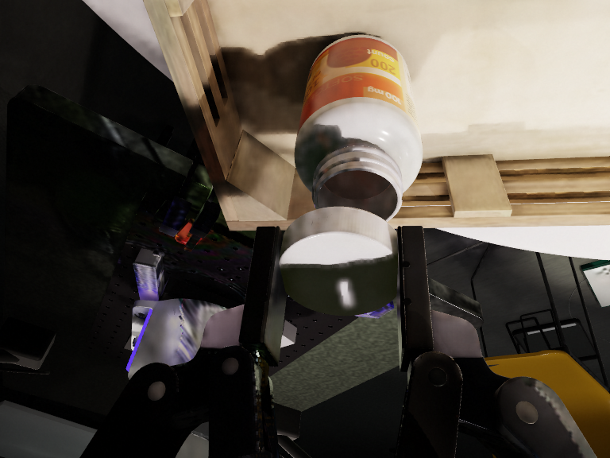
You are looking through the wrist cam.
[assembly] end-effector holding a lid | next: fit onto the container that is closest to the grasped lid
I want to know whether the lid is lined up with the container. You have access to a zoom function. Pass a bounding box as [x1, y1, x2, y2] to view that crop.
[200, 30, 500, 330]
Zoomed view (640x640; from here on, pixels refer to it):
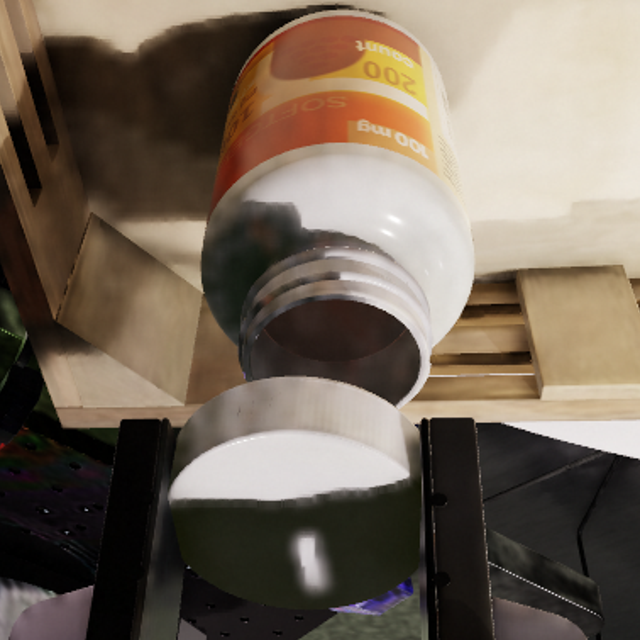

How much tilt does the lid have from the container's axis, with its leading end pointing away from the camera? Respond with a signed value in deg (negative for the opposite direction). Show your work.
If it were straight, the lid would be seen about 51° from end-on
It's seen about 46° from end-on
Its rear end leans 51 - 46 = 5° nearer to the camera, so its leading end points further from the camera
Answer: 5

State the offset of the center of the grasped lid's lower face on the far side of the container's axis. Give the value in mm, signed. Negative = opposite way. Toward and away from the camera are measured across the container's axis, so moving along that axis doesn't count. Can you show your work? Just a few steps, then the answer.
Leading end at (300, 474), container at (335, 366)
Gap along the axis ≈ 34.3 mm
Pushed straight on, it lands at (306, 327)
Its miss has a component of 38.6 px nearer to the camera
Scale that way ≈ 4.04 px/mm
Offset = 38.6 / 4.04 = 9.6 mm
Answer: -9.6

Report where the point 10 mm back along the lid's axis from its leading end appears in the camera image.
(297, 524)

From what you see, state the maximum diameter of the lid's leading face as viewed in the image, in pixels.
260 px

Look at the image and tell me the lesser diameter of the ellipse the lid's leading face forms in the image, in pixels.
180 px

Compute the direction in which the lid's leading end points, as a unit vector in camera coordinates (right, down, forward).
[0.11, -0.68, 0.73]

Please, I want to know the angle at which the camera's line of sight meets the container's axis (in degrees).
44°
